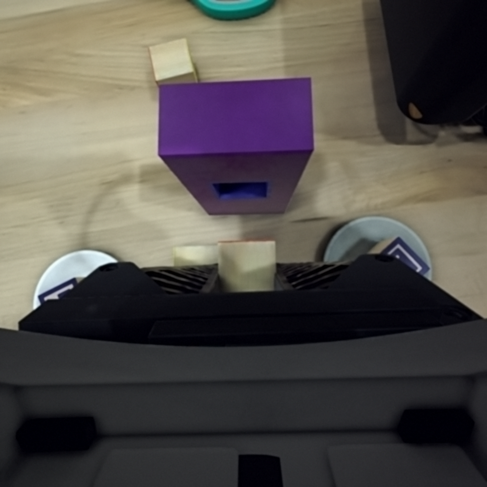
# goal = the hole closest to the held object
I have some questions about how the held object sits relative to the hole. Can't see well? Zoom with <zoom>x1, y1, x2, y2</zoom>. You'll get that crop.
<zoom>150, 150, 320, 320</zoom>
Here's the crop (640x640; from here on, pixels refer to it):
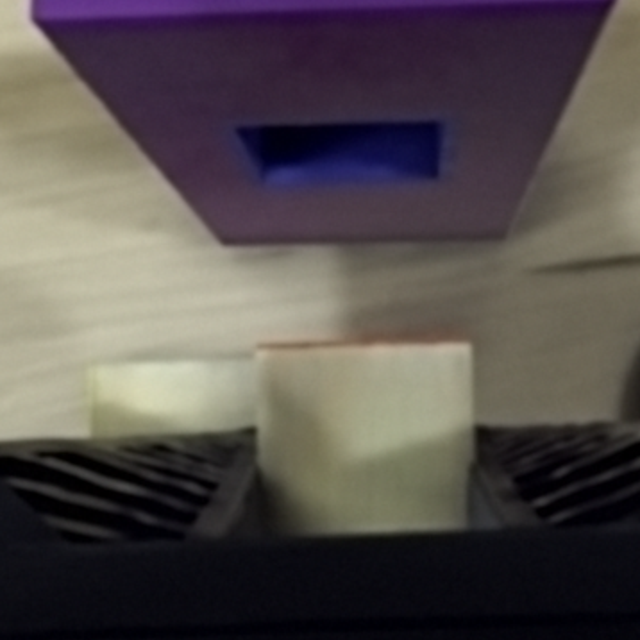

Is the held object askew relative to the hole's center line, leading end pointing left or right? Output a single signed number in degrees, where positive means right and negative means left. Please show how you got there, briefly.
Leading end at [363, 349]
20 mm back along its center line: [367, 485]
If it were straight, that would be at [365, 485]
The difference has a component of 2.0 px right
At about 6.83 px/mm, that's 2.0 / 6.83 = 0.3 mm
Its back end leans asin(0.3 / 20) = 1° that way, so its leading end points left
=> -1

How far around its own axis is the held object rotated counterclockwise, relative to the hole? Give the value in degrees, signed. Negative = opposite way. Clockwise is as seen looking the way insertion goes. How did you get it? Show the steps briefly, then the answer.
Across its leading end, its midline runs from [265, 352] to [460, 347]
Matched to the hole, that would run from [266, 352] to [460, 346]
So it's rolled about 2° clockwise
=> -2

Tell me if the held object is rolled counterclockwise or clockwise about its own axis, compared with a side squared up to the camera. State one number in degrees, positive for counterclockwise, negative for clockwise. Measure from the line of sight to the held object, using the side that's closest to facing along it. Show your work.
Across its leading end, its midline runs from [265, 352] to [460, 347]
Square to the camera, that would run from [265, 352] to [460, 346]
So it's rolled about 0°
=> 0

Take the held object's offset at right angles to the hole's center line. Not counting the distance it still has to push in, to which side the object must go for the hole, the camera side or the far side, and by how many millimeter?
To the far side, 3.3 mm.

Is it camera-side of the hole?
Yes.

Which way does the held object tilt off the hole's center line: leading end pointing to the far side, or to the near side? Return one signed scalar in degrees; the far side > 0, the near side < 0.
-1
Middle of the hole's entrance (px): [345, 155]
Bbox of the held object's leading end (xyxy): [255, 337, 471, 360]
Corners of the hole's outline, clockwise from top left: [233, 126], [446, 120], [439, 179], [263, 184]
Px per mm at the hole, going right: 6.5
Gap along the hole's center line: 30.7 mm
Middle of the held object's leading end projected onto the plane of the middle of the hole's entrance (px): [360, 148]
